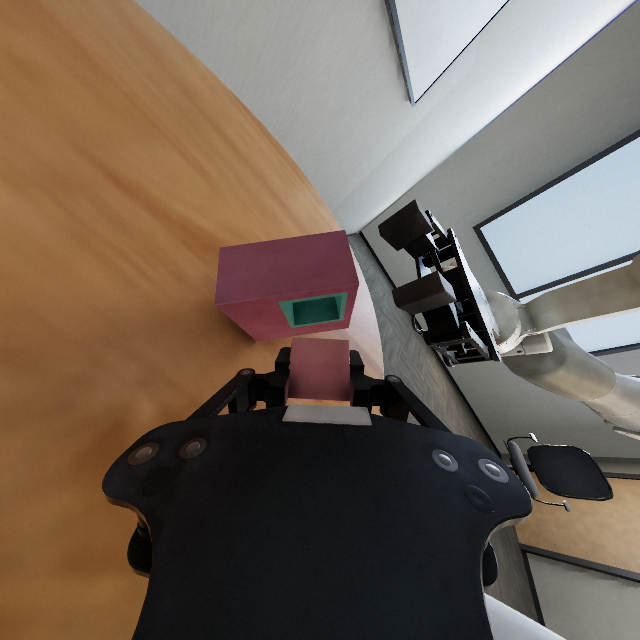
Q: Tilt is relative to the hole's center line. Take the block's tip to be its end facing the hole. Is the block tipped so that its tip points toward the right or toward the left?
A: Its tip points toward the right.
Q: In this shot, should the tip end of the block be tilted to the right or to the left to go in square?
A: It should be tilted to the left.
